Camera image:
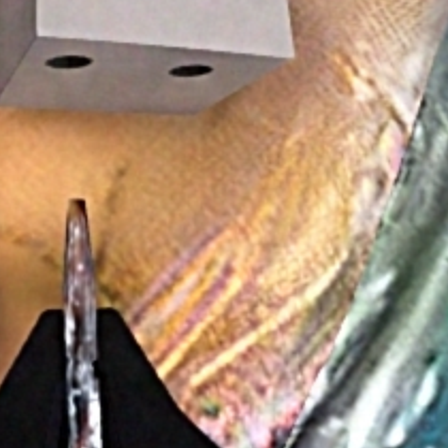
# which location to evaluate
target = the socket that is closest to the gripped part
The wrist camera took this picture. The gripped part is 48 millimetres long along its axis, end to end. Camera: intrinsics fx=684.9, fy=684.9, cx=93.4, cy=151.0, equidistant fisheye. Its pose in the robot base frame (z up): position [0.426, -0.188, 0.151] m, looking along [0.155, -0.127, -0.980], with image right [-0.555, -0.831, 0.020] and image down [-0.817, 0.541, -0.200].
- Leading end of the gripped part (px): (76, 198)
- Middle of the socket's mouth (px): (69, 62)
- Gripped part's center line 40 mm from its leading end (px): (83, 434)
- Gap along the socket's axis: 2.33 cm
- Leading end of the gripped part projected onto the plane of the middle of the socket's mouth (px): (72, 56)
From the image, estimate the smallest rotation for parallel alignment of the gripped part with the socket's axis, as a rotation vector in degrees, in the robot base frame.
[7, 12, 0]
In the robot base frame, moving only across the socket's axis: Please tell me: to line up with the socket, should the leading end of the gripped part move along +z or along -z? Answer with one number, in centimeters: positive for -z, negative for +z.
0.28
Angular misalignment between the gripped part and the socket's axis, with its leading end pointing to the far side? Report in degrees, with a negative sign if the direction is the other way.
-14
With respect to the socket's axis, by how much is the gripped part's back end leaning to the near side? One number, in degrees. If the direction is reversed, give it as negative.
-14
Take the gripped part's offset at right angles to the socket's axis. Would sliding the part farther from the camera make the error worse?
No
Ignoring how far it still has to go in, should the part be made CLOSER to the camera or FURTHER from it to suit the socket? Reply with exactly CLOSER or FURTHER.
FURTHER
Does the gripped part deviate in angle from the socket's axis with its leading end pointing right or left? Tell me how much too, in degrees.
0°
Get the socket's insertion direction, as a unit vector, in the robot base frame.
[0.85, -0.52, 0.00]
